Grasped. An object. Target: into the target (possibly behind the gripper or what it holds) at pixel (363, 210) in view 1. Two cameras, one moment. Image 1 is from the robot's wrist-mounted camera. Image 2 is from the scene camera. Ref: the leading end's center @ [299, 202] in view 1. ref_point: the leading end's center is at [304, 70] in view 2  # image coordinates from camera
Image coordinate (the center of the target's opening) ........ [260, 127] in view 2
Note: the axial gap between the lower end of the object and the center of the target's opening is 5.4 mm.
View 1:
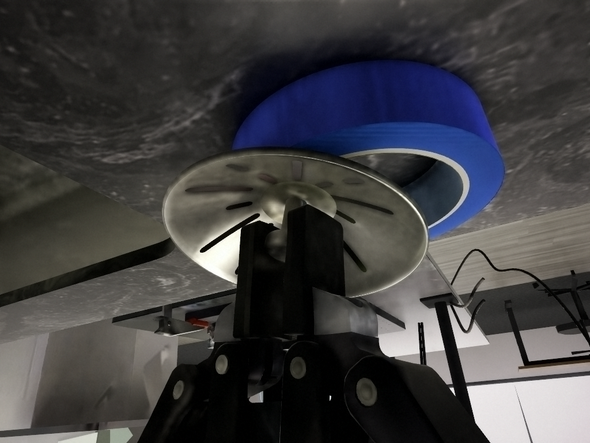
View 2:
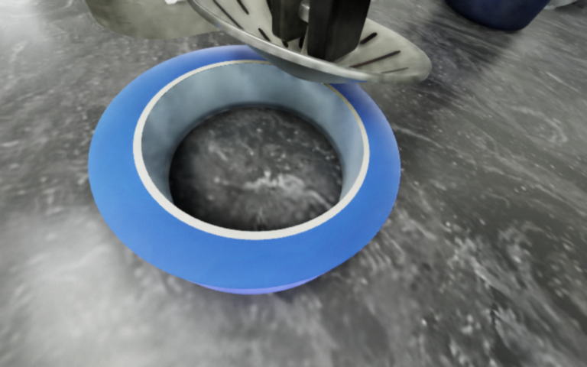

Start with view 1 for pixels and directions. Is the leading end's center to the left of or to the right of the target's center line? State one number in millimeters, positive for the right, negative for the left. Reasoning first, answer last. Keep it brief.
Leading end at [299, 202], target at [363, 210]
Gap along the axis ≈ 5.4 mm
Pushed straight in, it lands at [297, 189]
Its miss has a component of 62.2 px to the left
Scale that way ≈ 2.63 px/mm
Offset = 62.2 / 2.63 = 23.7 mm
Answer: -23.7
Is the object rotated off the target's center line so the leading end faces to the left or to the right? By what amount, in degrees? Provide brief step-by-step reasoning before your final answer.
Leading end at [299, 202]
10 mm back along its center line: [295, 226]
If it were straight, that would be at [301, 228]
The difference has a component of 5.0 px to the left
At about 2.93 px/mm, that's 5.0 / 2.93 = 1.7 mm
Its rear end leans asin(1.7 / 10) = 10° that way, so its leading end points to the right
Answer: right, 10°
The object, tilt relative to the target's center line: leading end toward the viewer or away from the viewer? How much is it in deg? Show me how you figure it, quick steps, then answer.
Leading end at [299, 202]
10 mm back along its center line: [295, 226]
If it were straight, that would be at [301, 228]
The difference has a component of 2.1 px toward the viewer
At about 1.31 px/mm, that's 2.1 / 1.31 = 1.6 mm
Its rear end leans asin(1.6 / 10) = 9° that way, so its leading end points away from the viewer
Answer: away, 9°
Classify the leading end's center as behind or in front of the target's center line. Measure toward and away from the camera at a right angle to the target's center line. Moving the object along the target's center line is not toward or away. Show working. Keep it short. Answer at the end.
View 1: leading end at [299, 202], target at [363, 210]
View 2: leading end at [304, 70], target at [260, 127]
Let g be the gap along the axis, d the offset away from view 1's camera, and s the offset to the right in view 1
s ≈ -23.7 mm
In view 1 it looks -6.4 mm out along the axis: 0.89 g + 0.45 d + 0.04 s = -6.4
In view 2 it looks 17.6 mm across the axis (right is positive): -0.98 d + 0.2 s = 17.6
Solving: g = 5.4 mm, d = -22.8 mm
Answer: in front
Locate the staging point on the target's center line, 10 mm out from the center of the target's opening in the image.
[367, 232]
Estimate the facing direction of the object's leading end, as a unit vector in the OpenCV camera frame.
[0.13, -0.82, 0.56]
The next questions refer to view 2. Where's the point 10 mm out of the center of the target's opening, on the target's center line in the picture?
[260, 105]
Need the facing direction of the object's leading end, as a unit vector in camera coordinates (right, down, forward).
[-0.24, 0.66, 0.72]
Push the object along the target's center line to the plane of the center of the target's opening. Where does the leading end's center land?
[302, 81]
